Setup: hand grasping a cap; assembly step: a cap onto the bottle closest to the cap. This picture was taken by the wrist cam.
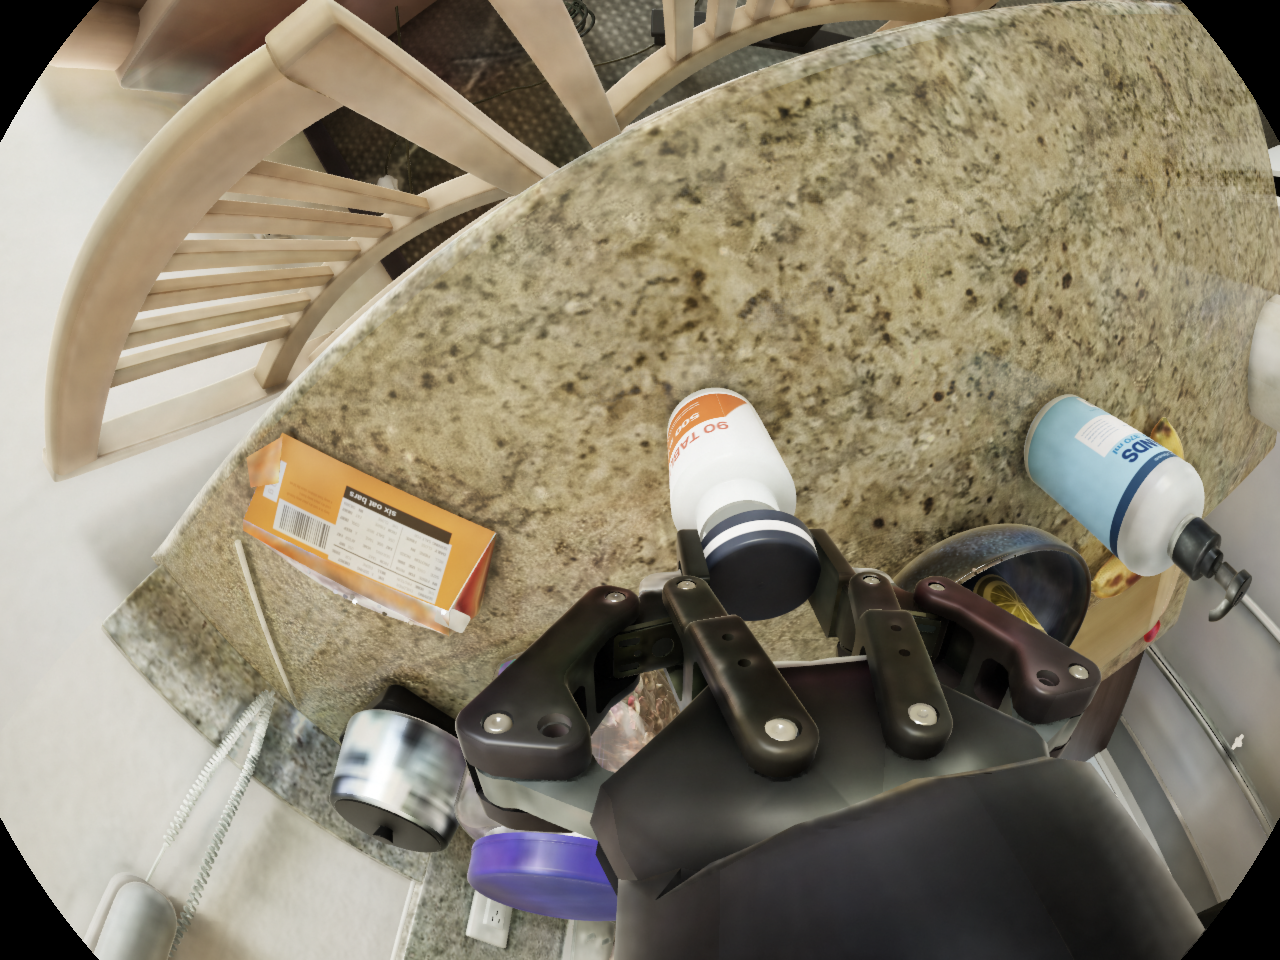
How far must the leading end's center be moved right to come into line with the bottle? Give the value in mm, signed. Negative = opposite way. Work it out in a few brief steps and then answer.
Leading end at [755, 553], bottle at [743, 538]
Gap along the axis ≈ 10.5 mm
Pushed straight on, it lands at [750, 536]
Its miss has a component of 7.7 px right
Scale that way ≈ 2.81 px/mm
Offset = 7.7 / 2.81 = 2.7 mm
=> -2.7
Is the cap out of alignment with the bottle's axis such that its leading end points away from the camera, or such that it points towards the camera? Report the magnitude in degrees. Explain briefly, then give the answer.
If it were straight, the cap would be seen about 37° from end-on
It's seen about 47° from end-on
Its tail end leans 47 - 37 = 10° away from the camera, so its leading end points towards the camera
=> towards, 10°
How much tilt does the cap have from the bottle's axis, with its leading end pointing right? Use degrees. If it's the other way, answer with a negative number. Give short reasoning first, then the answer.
Leading end at [755, 553]
10 mm back along its center line: [759, 575]
If it were straight, that would be at [760, 571]
The difference has a component of 1.8 px left
At about 3.1 px/mm, that's 1.8 / 3.1 = 0.6 mm
Its tail end leans asin(0.6 / 10) = 3° that way, so its leading end points right
=> 3
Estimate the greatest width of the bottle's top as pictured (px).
87 px
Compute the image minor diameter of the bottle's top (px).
71 px
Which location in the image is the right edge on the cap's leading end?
[812, 539]
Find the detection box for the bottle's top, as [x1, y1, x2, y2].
[699, 500, 786, 573]
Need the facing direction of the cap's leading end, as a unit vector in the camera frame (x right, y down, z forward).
[0.03, -0.60, 0.80]
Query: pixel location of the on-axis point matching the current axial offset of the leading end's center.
[747, 555]
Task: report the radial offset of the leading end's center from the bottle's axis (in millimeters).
2.7 mm
